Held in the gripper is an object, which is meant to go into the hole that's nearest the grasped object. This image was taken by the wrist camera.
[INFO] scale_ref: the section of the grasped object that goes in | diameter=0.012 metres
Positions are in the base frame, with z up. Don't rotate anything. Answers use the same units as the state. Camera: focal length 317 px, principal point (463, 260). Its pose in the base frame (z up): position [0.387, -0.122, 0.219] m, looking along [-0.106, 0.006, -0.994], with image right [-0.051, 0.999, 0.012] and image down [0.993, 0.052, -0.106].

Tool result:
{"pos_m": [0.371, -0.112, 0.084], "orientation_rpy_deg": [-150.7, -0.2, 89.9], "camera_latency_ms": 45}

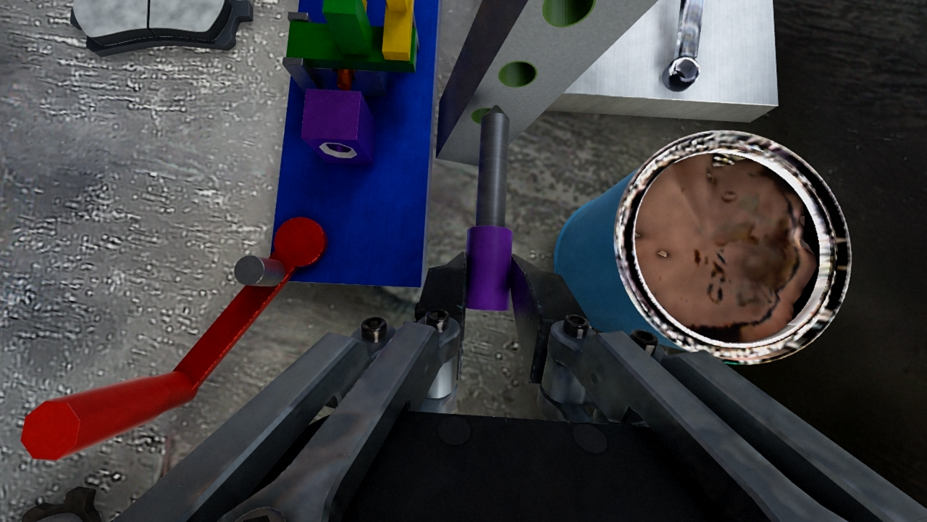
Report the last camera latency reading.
45 ms
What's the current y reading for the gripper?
-0.112 m
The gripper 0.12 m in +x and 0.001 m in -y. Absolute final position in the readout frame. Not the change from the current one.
[0.491, -0.113, 0.084]
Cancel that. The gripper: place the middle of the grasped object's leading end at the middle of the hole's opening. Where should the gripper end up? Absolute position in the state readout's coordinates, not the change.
[0.360, -0.104, 0.089]
